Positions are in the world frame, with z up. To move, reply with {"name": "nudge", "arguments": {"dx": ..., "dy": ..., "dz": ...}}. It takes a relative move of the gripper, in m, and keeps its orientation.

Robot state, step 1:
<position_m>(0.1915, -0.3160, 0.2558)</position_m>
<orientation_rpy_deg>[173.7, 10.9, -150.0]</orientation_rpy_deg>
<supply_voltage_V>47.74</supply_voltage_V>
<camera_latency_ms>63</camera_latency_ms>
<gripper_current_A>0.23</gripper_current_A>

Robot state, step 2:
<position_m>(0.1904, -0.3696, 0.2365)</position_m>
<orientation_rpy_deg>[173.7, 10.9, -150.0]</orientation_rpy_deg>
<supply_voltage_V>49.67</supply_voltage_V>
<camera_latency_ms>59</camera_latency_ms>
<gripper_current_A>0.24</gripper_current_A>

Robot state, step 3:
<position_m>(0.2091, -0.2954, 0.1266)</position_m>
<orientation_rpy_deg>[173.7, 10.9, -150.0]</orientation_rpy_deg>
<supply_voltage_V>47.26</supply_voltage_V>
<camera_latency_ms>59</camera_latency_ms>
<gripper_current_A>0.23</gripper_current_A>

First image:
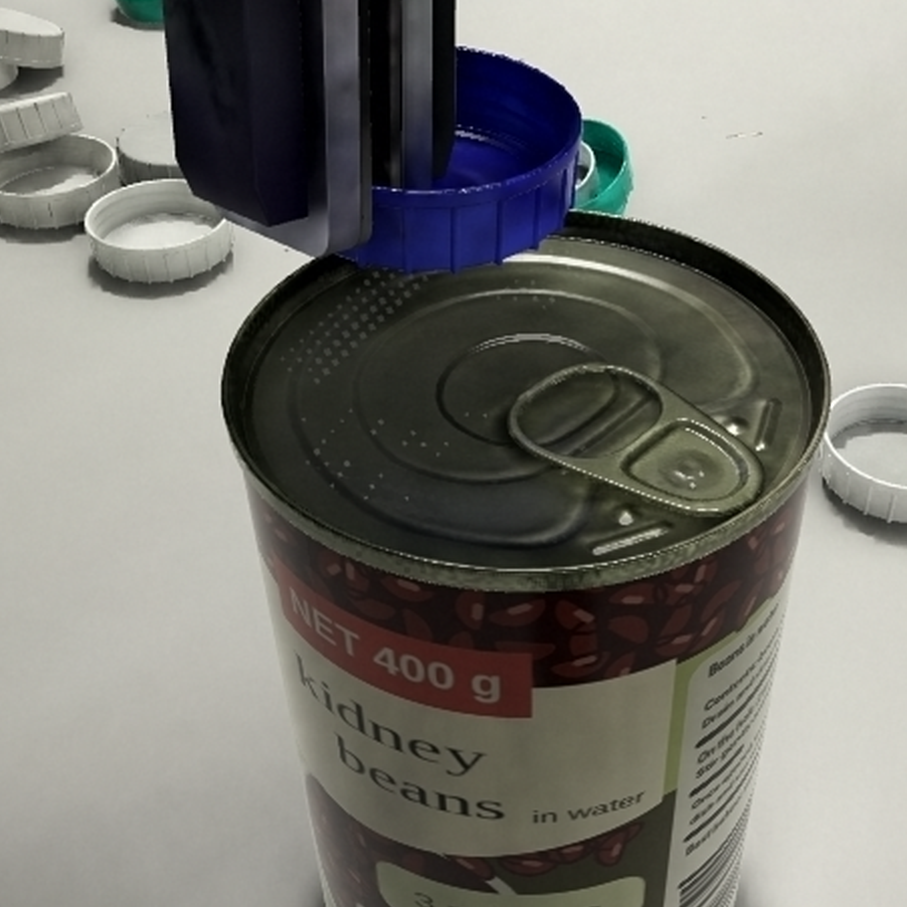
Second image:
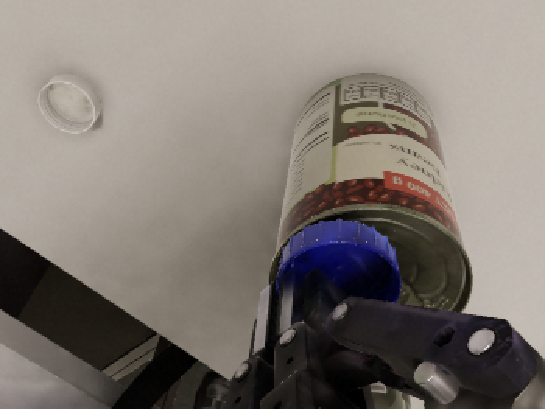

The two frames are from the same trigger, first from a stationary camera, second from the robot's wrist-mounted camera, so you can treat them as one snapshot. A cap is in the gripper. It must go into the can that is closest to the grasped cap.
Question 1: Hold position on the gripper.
{"name": "nudge", "arguments": {"dx": 0.0000, "dy": 0.0000, "dz": 0.0000}}

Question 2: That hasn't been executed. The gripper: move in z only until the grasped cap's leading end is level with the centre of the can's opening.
{"name": "nudge", "arguments": {"dx": 0.0000, "dy": 0.0000, "dz": -0.0111}}
